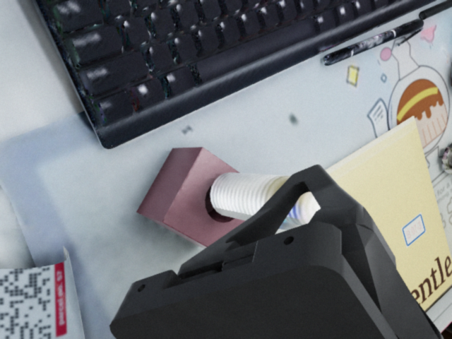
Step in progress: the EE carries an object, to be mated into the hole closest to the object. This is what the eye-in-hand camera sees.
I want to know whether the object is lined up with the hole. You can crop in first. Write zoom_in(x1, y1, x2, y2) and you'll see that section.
zoom_in(180, 110, 340, 270)
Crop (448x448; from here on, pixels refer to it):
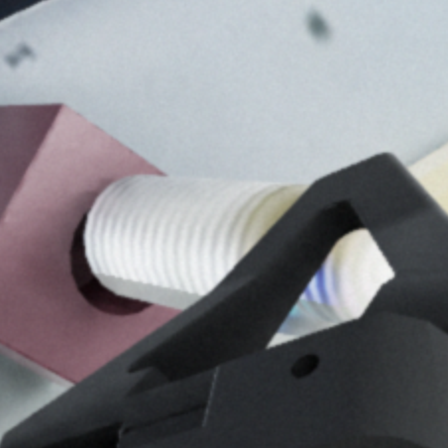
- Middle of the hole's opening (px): x=125, y=253
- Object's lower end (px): x=133, y=235
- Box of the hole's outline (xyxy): [70, 192, 177, 315]
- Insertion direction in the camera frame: [-0.50, -0.03, 0.87]
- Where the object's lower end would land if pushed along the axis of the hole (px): x=120, y=233
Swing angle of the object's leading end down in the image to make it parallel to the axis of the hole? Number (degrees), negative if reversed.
-1
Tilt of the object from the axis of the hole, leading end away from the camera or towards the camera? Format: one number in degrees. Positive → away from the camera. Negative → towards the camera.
-1
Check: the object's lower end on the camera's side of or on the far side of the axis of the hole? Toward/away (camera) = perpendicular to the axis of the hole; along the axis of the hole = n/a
Camera's side
